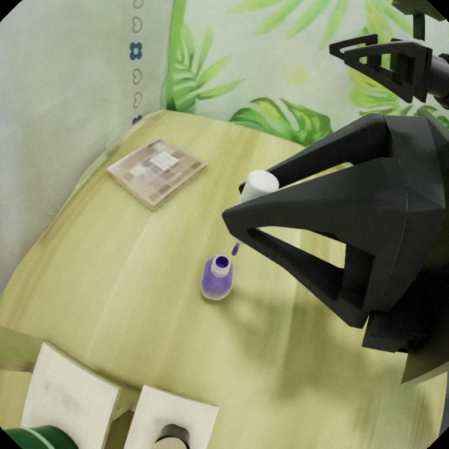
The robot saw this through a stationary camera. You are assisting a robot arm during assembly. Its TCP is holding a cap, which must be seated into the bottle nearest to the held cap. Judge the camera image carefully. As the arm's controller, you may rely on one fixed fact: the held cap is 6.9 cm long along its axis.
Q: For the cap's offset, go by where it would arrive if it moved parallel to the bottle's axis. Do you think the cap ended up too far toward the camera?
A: No
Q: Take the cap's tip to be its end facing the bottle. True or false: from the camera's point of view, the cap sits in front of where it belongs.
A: False
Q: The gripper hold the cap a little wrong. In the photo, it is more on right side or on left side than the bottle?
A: Right side
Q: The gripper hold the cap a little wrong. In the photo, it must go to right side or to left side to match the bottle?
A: Left side
